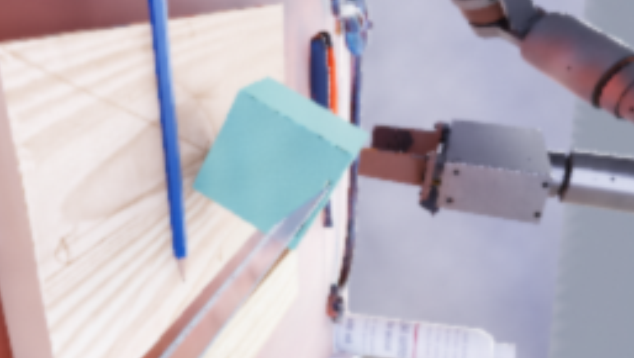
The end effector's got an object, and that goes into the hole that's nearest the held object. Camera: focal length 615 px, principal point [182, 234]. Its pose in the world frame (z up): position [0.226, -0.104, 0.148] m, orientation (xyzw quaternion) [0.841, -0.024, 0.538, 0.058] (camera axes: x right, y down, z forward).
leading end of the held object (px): [302, 205]
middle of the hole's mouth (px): [312, 208]
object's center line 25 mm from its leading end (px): [288, 223]
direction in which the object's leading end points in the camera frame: [0.41, -0.34, 0.84]
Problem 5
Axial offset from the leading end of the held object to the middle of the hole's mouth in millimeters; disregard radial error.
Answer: Hard to tell at this size: about 0 to 13 mm. A closer look would settle it.
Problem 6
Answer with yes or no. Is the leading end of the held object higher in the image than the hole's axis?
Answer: yes
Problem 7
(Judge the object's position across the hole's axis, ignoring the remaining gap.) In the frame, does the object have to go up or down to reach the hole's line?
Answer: It has to go down in the frame.
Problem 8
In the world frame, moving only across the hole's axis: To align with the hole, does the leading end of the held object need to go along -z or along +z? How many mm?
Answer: 4 mm +z
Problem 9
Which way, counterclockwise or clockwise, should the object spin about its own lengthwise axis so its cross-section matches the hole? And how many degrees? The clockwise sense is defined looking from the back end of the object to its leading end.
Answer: 21.7 degrees counterclockwise
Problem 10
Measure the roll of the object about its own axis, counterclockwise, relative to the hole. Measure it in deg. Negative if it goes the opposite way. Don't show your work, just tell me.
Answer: -21.7
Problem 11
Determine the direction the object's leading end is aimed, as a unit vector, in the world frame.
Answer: [0.97, 0.25, 0.00]
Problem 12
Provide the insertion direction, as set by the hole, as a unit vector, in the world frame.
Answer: [0.97, 0.26, 0.00]
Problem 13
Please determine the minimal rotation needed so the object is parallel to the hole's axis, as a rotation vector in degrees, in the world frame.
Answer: [0, 0, 1]
